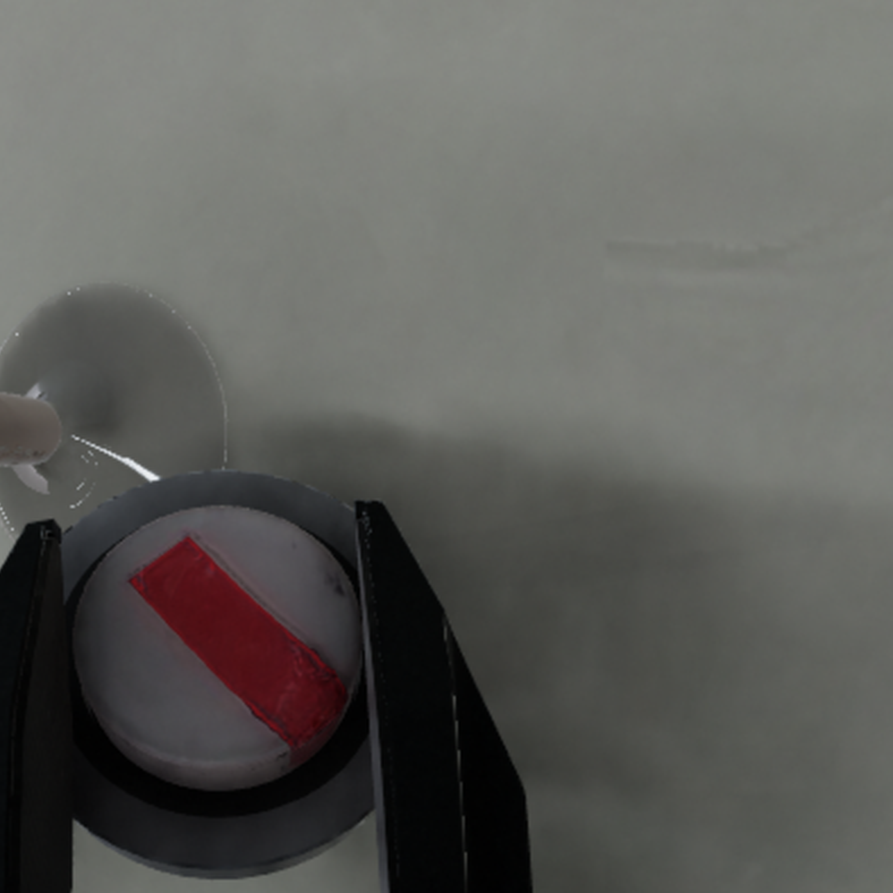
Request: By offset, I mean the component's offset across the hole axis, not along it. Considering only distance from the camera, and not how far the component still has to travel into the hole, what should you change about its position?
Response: Move it farther from the camera

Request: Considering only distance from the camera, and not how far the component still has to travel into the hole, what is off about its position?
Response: It is too close to the camera

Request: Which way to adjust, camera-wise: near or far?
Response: Far.
